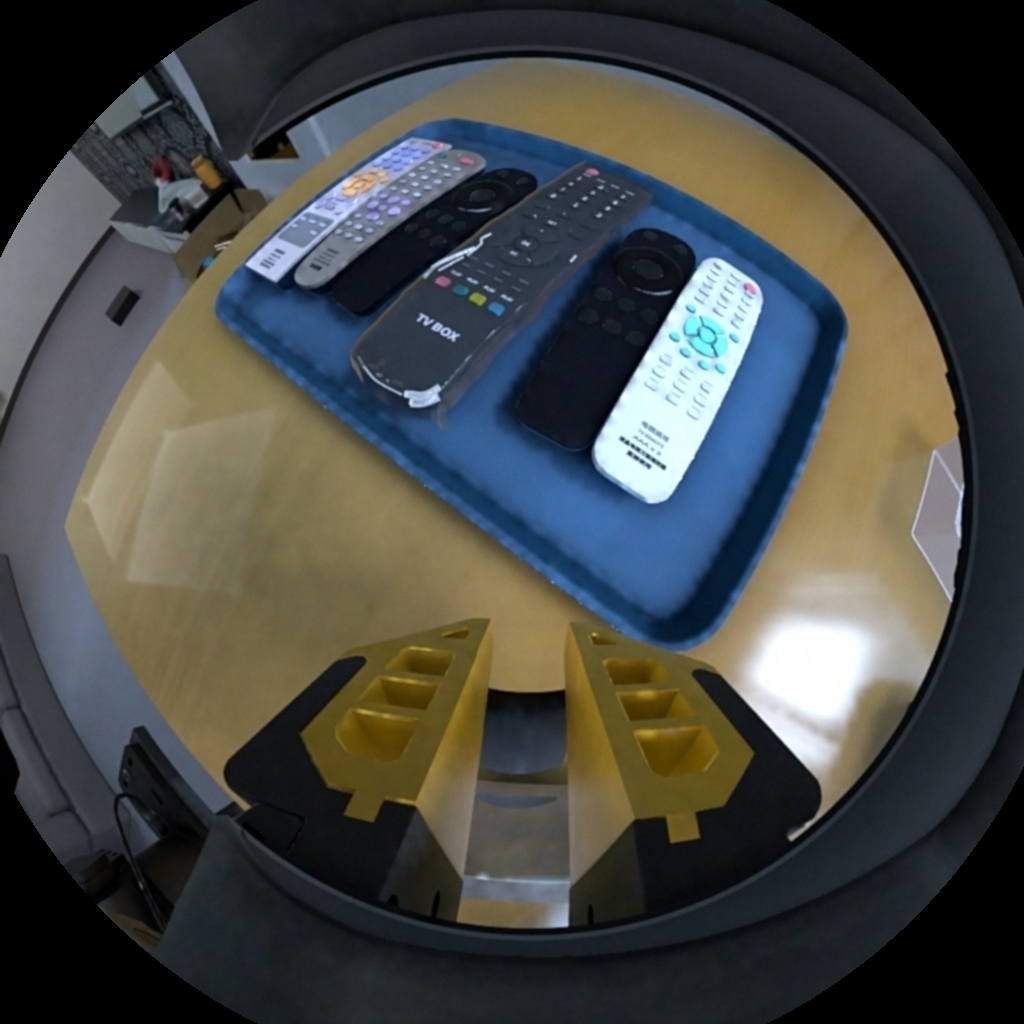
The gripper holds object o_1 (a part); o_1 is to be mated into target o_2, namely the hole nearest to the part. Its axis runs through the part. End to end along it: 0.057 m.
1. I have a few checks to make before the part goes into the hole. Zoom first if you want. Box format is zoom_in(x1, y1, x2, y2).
zoom_in(320, 560, 640, 880)
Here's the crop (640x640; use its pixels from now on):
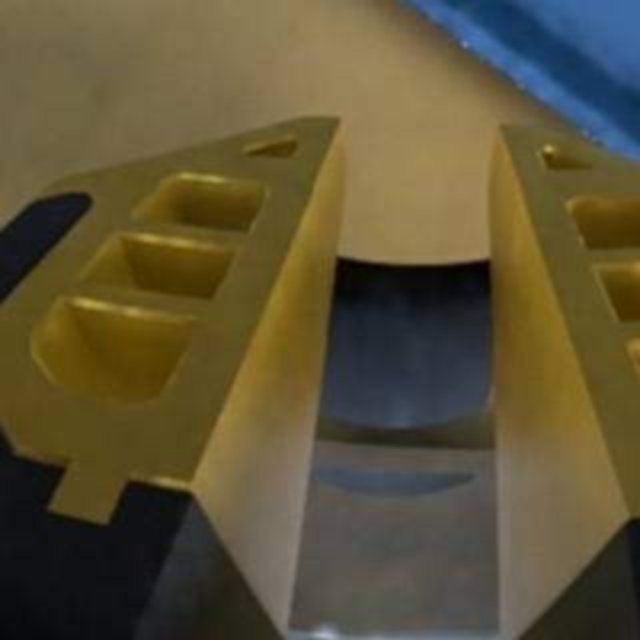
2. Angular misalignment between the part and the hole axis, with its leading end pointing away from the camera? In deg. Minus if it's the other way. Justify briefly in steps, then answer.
Leading end at [385, 412]
50 mm back along its center line: [393, 290]
If it were straight, that would be at [395, 216]
The difference has a component of 64.8 px towards the camera
At about 4.73 px/mm, that's 64.8 / 4.73 = 13.7 mm
Its rear end leans asin(13.7 / 50) = 16° that way, so its leading end points away from the camera
Final answer: 16
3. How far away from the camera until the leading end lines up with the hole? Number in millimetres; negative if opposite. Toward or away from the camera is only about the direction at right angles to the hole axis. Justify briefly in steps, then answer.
Leading end at [385, 412], hole at [383, 482]
Gap along the axis ≈ 23.6 mm
Pushed straight in, it lands at [382, 474]
Its miss has a component of 8.1 px away from the camera
Scale that way ≈ 3.9 px/mm
Offset = 8.1 / 3.9 = 2.1 mm
Final answer: -2.1
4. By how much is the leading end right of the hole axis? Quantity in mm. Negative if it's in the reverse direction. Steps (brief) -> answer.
Leading end at [385, 412], hole at [383, 482]
Gap along the axis ≈ 23.6 mm
Pushed straight in, it lands at [382, 474]
Its miss has a component of 1.4 px left
Scale that way ≈ 4.96 px/mm
Offset = 1.4 / 4.96 = 0.3 mm
Final answer: -0.3
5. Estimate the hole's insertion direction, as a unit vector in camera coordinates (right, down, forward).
[-0.03, 0.95, 0.30]
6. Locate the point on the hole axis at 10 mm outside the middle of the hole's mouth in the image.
[384, 458]
